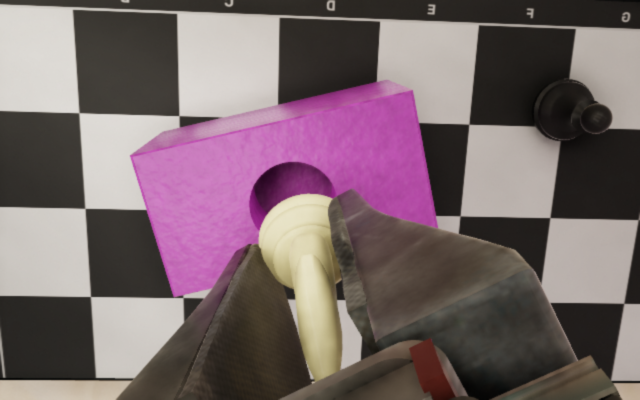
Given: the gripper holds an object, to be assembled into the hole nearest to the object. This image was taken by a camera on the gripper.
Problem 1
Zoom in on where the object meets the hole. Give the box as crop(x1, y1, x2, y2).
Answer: crop(210, 70, 500, 360)
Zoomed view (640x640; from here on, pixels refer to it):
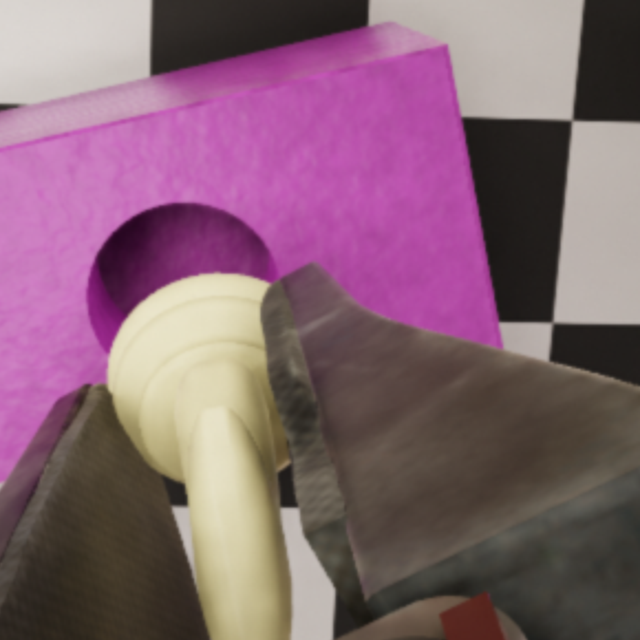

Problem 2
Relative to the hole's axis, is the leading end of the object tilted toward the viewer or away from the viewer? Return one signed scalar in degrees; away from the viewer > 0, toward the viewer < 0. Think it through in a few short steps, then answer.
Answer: If it were straight, the object would be seen about 18° from end-on
It's seen about 28° from end-on
Its tail end leans 28 - 18 = 10° away from the viewer, so its leading end points toward the viewer
=> -10

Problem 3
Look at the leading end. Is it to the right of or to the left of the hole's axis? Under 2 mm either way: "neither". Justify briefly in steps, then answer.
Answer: Leading end at [218, 371], hole at [184, 298]
Gap along the axis ≈ 29.9 mm
Pushed straight in, it lands at [211, 302]
Its miss has a component of 26.5 px to the right
Scale that way ≈ 7.38 px/mm
Offset = 26.5 / 7.38 = 3.6 mm
=> Right

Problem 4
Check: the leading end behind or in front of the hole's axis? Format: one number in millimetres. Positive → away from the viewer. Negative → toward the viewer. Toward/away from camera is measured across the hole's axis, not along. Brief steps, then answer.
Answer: Leading end at [218, 371], hole at [184, 298]
Gap along the axis ≈ 29.9 mm
Pushed straight in, it lands at [211, 302]
Its miss has a component of 5.8 px away from the viewer
Scale that way ≈ 7.11 px/mm
Offset = 5.8 / 7.11 = 0.8 mm
=> 0.8

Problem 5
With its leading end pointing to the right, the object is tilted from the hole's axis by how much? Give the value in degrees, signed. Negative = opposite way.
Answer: -1
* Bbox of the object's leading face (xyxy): [108, 270, 326, 464]
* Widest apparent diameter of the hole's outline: 195 px
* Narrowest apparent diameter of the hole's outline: 187 px
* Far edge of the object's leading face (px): [223, 464]
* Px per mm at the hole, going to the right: 7.4
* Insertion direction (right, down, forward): [-0.05, -0.25, 0.97]
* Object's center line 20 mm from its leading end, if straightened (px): [224, 433]
